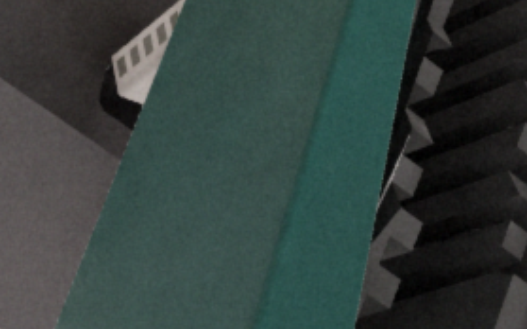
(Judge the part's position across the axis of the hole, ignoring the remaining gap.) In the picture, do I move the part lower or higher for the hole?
Move it lower in the picture.

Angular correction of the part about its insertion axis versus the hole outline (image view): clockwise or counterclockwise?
clockwise

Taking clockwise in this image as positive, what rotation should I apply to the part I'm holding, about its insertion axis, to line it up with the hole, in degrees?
+19°

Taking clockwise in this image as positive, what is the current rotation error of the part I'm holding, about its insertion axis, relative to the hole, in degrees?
-19°

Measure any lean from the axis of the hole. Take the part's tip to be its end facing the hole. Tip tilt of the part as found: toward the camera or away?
As found, the tip is tilted 5° toward the camera.

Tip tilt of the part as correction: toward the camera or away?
As correction, the tip should be tilted 5° away from the camera.

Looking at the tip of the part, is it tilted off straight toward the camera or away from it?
Toward

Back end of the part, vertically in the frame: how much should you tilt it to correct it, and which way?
3°, down
